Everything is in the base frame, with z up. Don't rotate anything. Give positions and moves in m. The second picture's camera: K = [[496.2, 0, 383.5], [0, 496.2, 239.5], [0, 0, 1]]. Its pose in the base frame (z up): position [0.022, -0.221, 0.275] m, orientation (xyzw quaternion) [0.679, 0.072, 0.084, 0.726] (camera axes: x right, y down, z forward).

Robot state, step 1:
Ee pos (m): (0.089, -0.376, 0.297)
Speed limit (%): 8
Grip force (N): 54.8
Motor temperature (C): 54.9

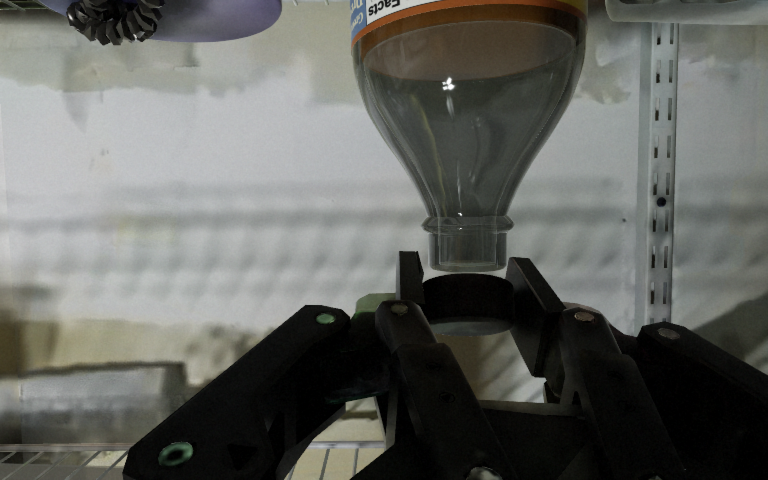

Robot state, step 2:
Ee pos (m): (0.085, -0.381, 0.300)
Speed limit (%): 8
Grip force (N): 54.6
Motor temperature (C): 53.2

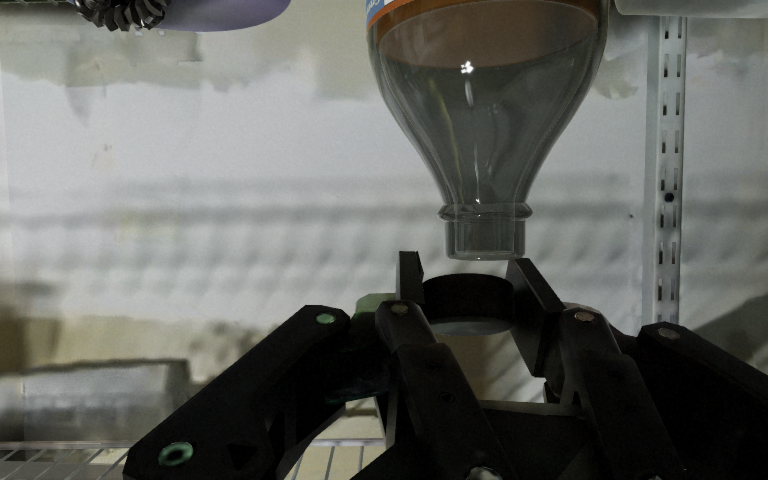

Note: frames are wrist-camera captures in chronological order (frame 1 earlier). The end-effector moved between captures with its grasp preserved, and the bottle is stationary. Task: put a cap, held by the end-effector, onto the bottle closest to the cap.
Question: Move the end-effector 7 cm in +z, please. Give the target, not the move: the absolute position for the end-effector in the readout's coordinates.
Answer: (0.085, -0.381, 0.370)
